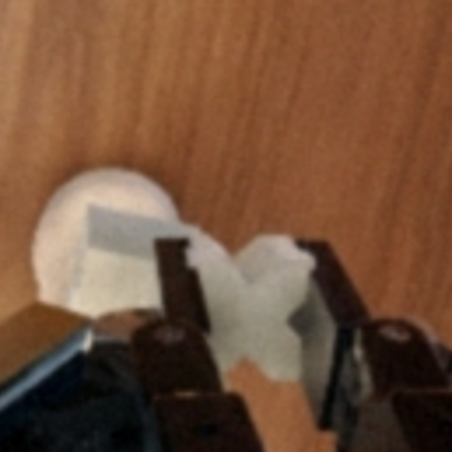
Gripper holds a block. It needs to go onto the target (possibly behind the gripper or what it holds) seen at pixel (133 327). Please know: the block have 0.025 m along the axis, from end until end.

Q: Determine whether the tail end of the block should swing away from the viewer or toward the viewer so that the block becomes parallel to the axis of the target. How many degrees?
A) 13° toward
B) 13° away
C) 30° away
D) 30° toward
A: B
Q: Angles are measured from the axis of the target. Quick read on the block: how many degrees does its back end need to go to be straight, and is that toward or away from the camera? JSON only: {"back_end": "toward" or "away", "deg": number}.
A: {"back_end": "away", "deg": 13}
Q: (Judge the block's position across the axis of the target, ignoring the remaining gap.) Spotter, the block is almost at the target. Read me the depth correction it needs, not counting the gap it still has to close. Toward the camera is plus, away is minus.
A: -11.6 mm
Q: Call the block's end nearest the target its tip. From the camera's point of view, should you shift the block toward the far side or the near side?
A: The far side
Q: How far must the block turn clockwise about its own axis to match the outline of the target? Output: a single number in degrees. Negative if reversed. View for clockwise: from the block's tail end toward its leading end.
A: 11
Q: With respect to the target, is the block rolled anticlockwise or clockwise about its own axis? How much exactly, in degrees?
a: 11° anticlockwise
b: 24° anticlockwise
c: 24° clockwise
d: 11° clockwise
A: a
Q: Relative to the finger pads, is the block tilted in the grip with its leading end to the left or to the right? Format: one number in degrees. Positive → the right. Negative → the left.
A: 0
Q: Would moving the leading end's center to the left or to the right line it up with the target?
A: Left
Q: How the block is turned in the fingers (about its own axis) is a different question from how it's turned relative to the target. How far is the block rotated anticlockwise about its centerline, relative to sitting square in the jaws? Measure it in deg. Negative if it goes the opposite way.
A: 0
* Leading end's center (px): x=229, y=289
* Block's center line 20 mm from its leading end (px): x=244, y=314
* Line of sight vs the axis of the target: 29°
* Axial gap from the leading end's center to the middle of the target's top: 11.1 mm
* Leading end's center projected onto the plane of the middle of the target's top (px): x=223, y=267
